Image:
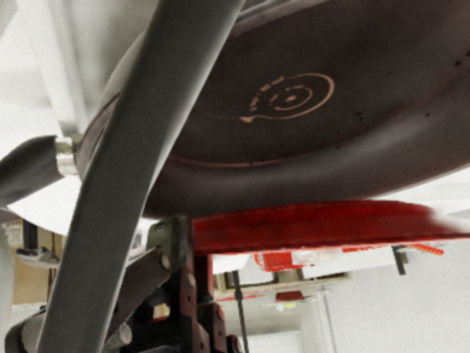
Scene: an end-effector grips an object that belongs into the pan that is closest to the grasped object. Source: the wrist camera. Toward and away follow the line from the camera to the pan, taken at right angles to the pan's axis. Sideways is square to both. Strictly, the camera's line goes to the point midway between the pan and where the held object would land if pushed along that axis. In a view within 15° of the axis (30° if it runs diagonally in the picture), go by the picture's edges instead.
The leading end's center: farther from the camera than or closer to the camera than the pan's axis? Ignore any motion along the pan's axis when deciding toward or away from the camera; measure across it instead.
Farther

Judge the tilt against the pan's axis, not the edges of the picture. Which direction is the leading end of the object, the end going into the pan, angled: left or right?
right

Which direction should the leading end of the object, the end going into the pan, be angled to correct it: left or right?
left

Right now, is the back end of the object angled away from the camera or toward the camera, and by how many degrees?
Away from the camera, 7.3 degrees

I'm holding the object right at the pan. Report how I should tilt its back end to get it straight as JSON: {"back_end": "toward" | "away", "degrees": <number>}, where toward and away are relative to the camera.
{"back_end": "toward", "degrees": 7.3}

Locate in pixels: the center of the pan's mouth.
(301, 165)

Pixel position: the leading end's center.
(284, 217)

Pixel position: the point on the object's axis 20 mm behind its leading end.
(286, 245)

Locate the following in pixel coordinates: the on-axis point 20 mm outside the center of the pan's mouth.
(307, 192)

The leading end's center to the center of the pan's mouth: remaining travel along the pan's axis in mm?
32.1 mm

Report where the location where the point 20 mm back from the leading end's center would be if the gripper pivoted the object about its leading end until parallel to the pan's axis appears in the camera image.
(289, 244)

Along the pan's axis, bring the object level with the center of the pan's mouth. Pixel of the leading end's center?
(276, 176)

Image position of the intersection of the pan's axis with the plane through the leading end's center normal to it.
(310, 209)
